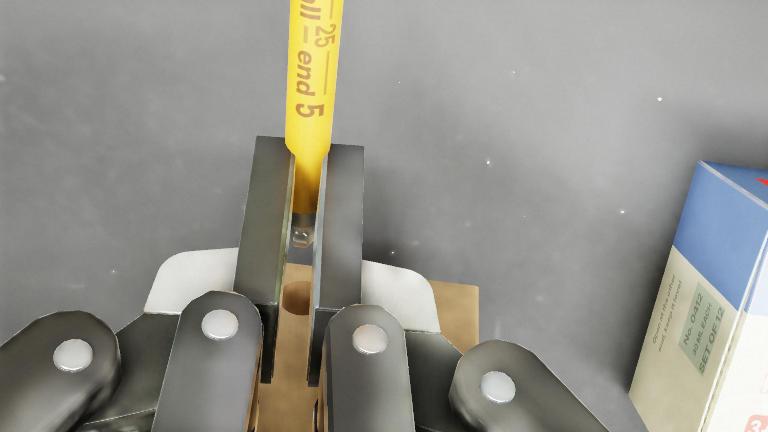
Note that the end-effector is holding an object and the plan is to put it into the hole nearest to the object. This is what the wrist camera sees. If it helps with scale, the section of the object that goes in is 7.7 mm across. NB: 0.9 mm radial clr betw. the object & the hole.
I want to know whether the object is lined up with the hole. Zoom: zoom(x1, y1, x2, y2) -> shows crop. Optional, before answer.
zoom(120, 80, 460, 420)
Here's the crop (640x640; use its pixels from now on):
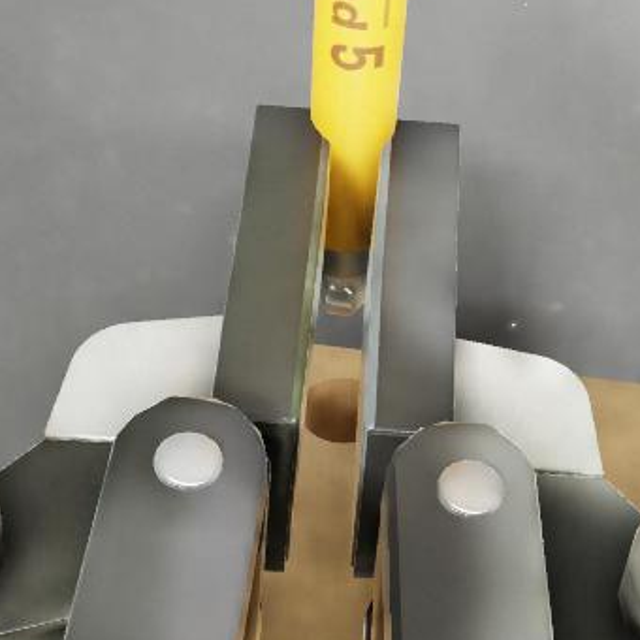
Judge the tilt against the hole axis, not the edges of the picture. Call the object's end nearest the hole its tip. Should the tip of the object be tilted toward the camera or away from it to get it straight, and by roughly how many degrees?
Toward the camera, 3.3°
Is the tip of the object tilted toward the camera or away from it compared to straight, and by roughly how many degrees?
Away from the camera, 3.3°
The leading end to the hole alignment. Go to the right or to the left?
Right
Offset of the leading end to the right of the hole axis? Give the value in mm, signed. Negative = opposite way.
-0.7
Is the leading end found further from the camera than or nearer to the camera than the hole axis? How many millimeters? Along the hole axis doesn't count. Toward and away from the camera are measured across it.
Nearer, 3.9 mm
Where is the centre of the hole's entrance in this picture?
(342, 409)
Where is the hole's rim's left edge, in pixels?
(299, 408)
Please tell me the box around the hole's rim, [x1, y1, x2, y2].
[299, 377, 385, 443]
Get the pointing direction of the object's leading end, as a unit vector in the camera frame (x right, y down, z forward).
[-0.11, 0.67, 0.74]
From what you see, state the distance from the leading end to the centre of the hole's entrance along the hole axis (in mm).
21.4 mm
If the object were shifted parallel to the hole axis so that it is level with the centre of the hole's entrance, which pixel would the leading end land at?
(335, 436)
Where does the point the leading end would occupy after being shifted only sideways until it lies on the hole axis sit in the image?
(349, 274)
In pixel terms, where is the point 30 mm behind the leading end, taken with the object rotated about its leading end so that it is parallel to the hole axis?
(352, 66)
